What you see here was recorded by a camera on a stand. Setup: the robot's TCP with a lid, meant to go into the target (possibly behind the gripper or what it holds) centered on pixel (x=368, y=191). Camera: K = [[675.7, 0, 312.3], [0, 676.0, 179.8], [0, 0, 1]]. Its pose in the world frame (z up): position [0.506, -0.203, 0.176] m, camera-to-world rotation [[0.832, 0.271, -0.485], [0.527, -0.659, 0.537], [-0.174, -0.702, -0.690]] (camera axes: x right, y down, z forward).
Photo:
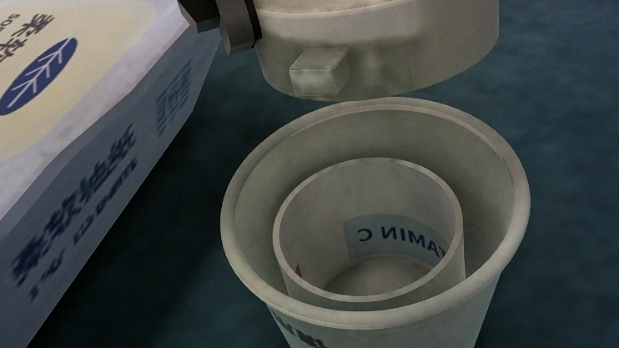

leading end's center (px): (377, 46)
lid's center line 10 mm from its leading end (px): (370, 3)
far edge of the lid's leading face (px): (370, 7)
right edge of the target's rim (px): (512, 170)
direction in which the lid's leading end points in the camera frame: [0.20, 0.82, 0.53]
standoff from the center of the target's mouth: 28.9 mm
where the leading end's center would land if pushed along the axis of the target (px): (389, 141)
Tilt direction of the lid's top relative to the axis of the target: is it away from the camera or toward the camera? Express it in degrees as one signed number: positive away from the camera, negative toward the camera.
11.5
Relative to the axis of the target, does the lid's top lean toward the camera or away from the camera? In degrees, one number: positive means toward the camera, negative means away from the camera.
-11.5
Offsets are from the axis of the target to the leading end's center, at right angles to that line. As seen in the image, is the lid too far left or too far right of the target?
Too far right
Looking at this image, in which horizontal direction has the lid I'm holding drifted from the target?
To the right.
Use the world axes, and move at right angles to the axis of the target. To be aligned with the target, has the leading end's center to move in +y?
no
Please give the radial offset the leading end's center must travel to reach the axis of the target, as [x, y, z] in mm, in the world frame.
[3.6, -17.6, 0.0]
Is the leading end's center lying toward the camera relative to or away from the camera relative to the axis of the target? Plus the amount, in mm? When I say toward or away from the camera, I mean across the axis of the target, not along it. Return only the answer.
away, 16.6 mm
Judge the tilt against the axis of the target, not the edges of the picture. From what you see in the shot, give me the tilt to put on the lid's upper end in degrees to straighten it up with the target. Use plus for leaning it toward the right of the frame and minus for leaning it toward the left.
1.5°
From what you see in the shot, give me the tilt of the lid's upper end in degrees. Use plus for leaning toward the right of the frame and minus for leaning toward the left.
-1.5°
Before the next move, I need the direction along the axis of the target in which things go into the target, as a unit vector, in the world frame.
[0.00, 0.00, -1.00]
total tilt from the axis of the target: 11.7°
